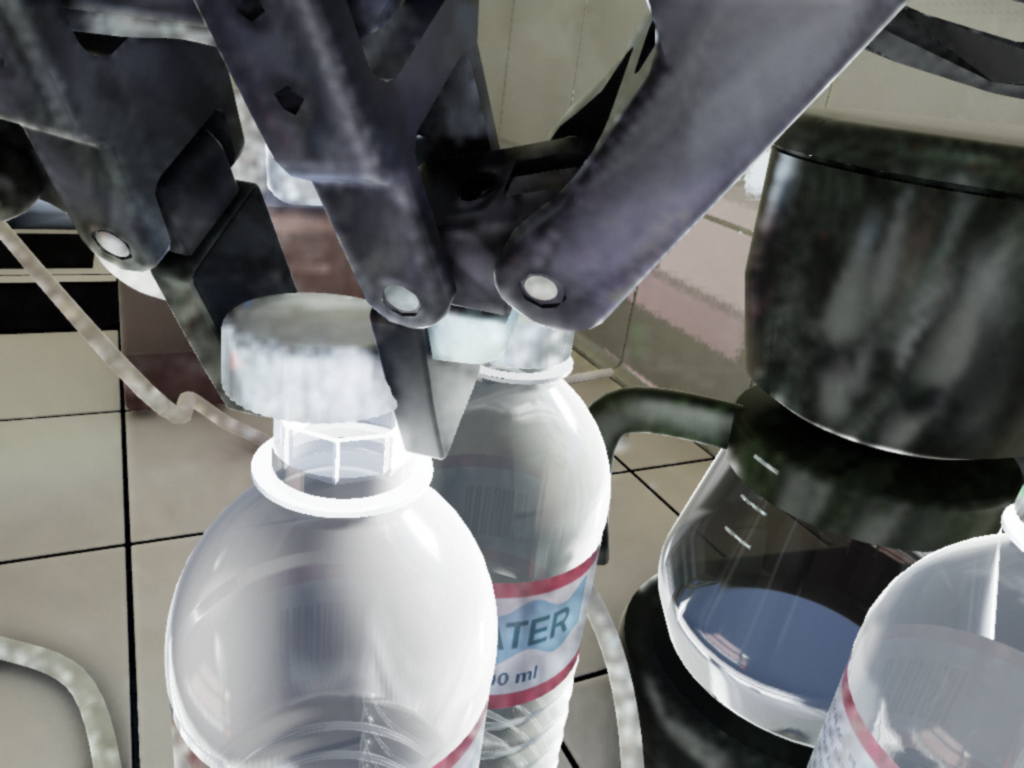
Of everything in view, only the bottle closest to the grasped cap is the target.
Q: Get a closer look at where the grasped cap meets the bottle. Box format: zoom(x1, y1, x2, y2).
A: zoom(160, 250, 490, 580)
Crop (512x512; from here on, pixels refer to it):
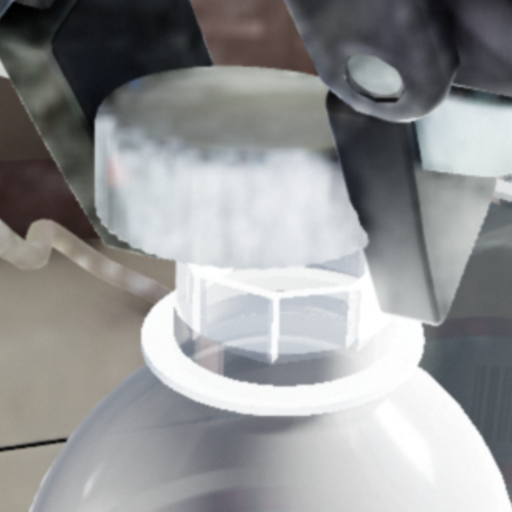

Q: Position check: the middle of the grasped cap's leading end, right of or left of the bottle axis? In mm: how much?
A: left, 5 mm

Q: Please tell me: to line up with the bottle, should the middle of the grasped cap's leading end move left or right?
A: right

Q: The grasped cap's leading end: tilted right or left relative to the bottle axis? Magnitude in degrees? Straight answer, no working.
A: left, 1°

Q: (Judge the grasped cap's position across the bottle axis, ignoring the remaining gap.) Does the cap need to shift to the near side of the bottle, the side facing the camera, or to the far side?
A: far
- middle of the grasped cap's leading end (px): (247, 208)
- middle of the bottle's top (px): (289, 246)
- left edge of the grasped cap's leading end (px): (96, 202)
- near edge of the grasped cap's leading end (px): (242, 272)
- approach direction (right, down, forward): [-0.12, 0.91, 0.40]
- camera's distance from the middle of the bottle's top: 13.8 cm
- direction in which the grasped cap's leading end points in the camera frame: [-0.13, 0.92, 0.38]
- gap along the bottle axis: 7 mm
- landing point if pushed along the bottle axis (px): (245, 267)
